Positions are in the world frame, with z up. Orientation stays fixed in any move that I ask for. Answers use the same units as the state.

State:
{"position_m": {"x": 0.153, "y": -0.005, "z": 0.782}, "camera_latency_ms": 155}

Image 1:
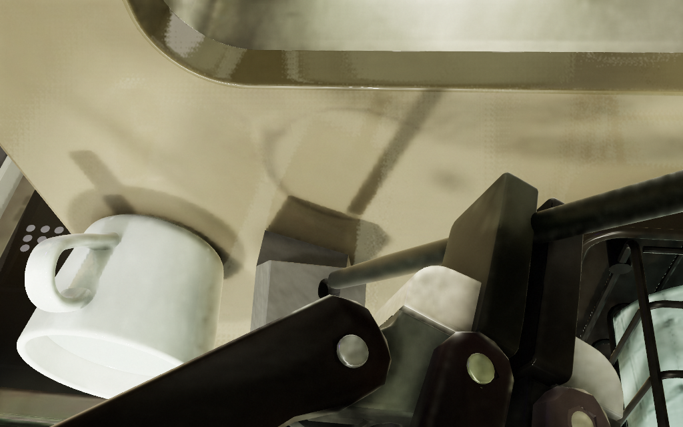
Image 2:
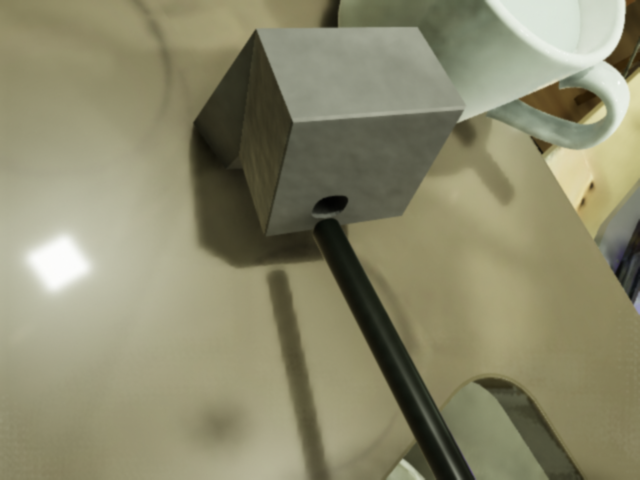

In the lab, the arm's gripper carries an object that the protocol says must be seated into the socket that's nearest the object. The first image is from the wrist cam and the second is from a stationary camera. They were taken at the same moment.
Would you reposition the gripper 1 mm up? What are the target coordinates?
{"x": 0.153, "y": -0.005, "z": 0.783}
